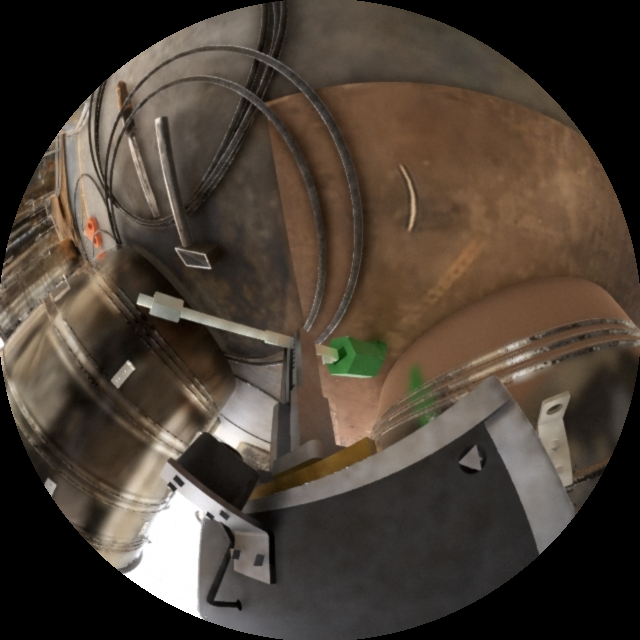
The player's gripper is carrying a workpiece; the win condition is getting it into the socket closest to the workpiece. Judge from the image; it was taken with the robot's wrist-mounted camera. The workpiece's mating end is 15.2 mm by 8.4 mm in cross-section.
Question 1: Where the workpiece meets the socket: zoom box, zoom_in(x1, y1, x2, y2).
zoom_in(270, 310, 370, 410)
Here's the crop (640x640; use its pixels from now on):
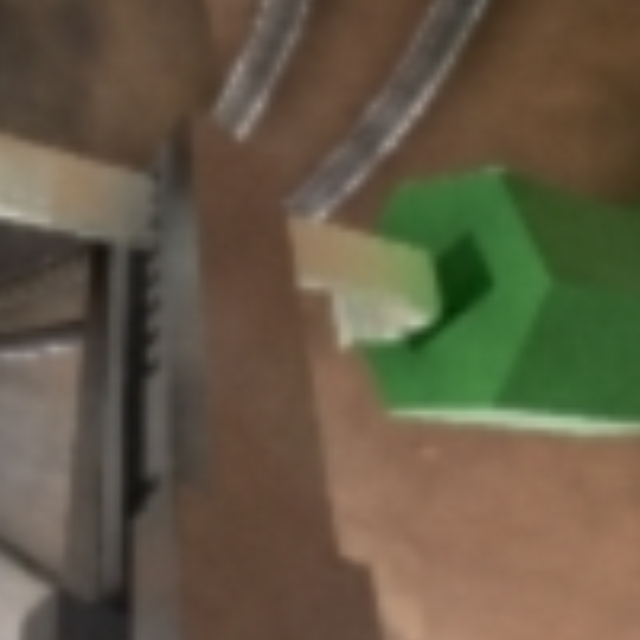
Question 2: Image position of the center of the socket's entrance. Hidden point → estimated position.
[441, 292]
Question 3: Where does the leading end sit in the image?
[407, 304]
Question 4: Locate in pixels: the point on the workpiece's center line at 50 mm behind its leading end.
[102, 234]
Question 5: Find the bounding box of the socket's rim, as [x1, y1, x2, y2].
[389, 228, 497, 354]
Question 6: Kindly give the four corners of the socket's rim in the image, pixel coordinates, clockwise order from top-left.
[389, 297], [470, 228], [497, 286], [412, 354]
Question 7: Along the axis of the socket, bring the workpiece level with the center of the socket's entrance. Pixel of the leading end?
[419, 306]
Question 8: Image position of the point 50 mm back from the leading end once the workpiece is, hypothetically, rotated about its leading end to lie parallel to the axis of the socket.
[102, 240]
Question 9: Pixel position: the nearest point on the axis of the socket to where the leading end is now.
[430, 289]
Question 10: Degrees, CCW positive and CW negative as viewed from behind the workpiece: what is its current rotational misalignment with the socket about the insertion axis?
-12°
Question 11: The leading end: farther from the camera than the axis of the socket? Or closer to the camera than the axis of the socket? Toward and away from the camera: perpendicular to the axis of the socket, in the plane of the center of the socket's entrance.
farther
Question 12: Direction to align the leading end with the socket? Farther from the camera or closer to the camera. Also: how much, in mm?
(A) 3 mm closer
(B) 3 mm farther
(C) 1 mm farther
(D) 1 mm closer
A
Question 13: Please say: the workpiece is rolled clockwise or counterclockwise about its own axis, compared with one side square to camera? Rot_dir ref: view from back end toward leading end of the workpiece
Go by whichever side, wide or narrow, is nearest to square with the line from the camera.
counterclockwise
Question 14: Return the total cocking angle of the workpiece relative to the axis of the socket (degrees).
1°
